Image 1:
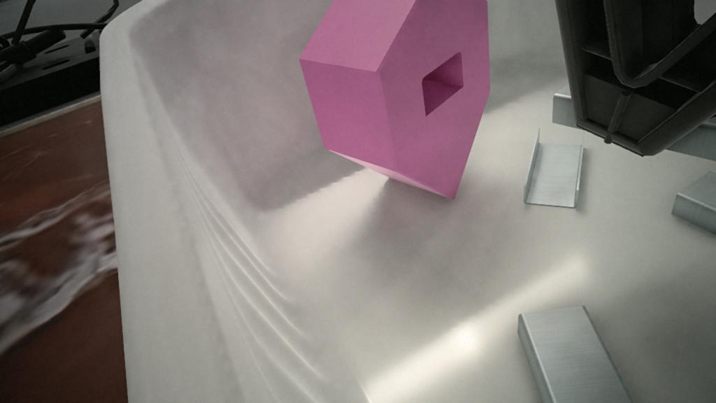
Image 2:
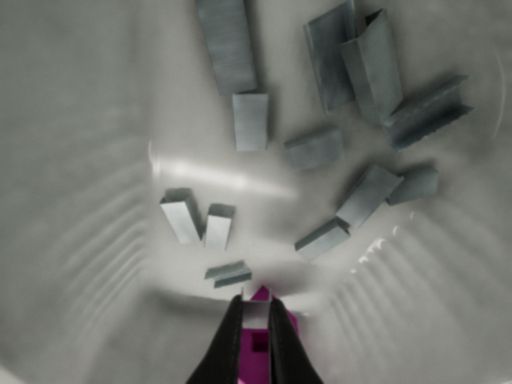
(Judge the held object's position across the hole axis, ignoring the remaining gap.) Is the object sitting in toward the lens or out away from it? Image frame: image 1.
out
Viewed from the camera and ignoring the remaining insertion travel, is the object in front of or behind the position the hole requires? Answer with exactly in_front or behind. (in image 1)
behind
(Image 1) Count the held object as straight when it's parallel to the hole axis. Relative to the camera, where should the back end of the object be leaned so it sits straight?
Away from the camera
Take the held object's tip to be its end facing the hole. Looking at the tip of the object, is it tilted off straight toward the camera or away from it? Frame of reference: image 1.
Away
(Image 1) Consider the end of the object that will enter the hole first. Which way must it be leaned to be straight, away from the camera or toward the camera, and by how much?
Toward the camera, 5°
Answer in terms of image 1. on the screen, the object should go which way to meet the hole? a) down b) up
a
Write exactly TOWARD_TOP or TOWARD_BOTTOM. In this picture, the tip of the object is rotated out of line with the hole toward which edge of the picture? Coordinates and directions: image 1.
TOWARD_TOP
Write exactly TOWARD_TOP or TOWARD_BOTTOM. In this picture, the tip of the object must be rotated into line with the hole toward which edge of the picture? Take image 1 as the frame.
TOWARD_BOTTOM
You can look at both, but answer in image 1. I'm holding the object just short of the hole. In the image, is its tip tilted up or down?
Up
